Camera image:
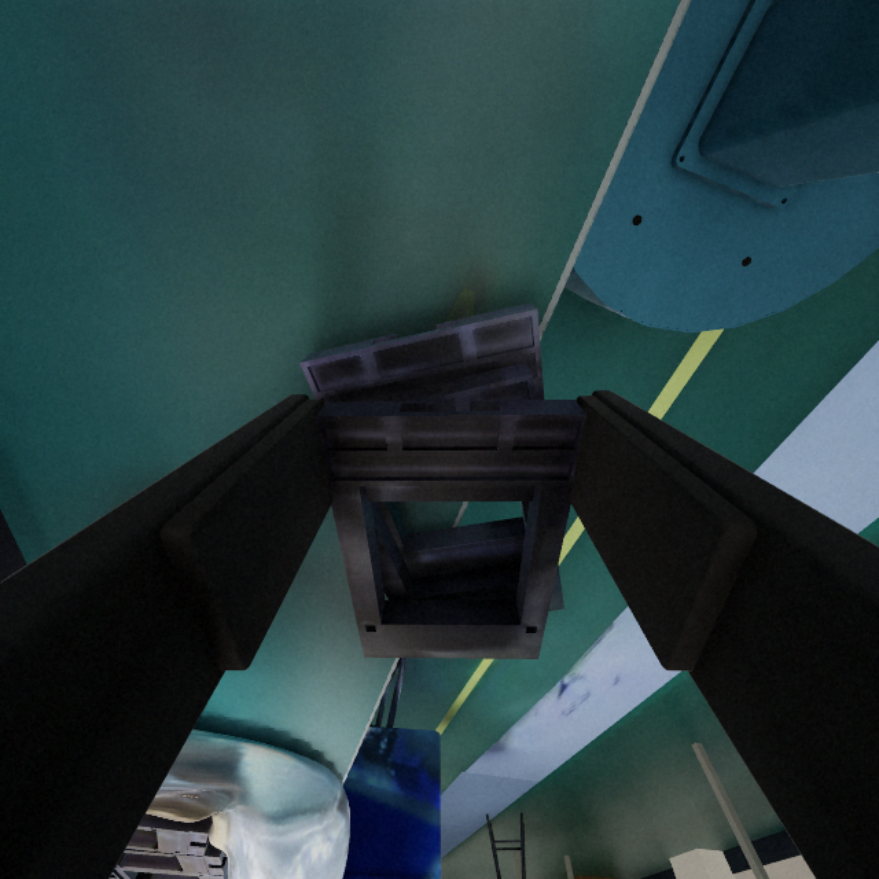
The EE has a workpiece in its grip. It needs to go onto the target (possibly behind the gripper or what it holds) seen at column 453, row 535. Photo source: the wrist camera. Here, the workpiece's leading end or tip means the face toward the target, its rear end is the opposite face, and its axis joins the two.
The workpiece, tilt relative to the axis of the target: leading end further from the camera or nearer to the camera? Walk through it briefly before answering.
If it were straight, the workpiece would be seen about 47° from end-on
It's seen about 45° from end-on
Its rear end leans 47 - 45 = 2° nearer to the camera, so its leading end points further from the camera
Answer: Further

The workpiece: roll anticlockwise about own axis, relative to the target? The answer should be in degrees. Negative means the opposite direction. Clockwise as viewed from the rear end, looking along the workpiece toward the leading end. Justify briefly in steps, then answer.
Across its leading end, its midline runs from (351, 541) to (550, 541)
Matched to the target, that would run from (357, 558) to (550, 523)
So it's rolled about 14° clockwise
Answer: -14
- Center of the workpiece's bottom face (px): (450, 541)
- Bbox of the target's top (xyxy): [294, 372, 565, 632]
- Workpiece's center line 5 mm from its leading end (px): (450, 556)
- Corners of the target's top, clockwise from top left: (294, 429), (534, 372), (565, 609), (405, 632)
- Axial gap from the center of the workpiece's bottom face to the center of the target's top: 1.9 mm
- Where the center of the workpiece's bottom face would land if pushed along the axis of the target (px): (449, 536)
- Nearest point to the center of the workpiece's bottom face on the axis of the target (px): (453, 540)
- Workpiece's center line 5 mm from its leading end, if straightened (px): (450, 556)
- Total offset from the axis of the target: 1.0 mm
